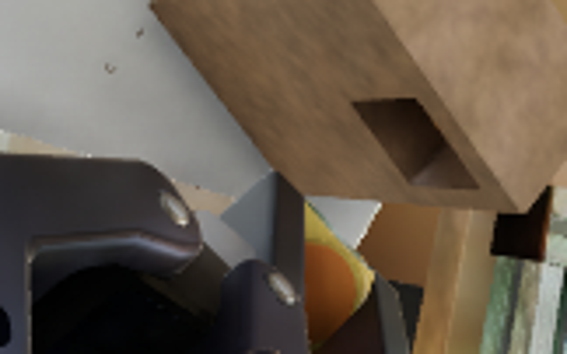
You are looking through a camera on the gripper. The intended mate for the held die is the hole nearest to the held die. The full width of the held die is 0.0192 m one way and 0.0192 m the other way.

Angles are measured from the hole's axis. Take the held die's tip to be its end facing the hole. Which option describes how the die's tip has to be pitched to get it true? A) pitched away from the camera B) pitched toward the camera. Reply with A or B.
A
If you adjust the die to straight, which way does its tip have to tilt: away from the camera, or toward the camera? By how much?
Away from the camera, 22.8 degrees
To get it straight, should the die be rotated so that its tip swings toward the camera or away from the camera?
Away from the camera
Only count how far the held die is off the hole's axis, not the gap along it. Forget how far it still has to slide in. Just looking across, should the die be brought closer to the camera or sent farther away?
closer
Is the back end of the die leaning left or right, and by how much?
Left, 4.3°
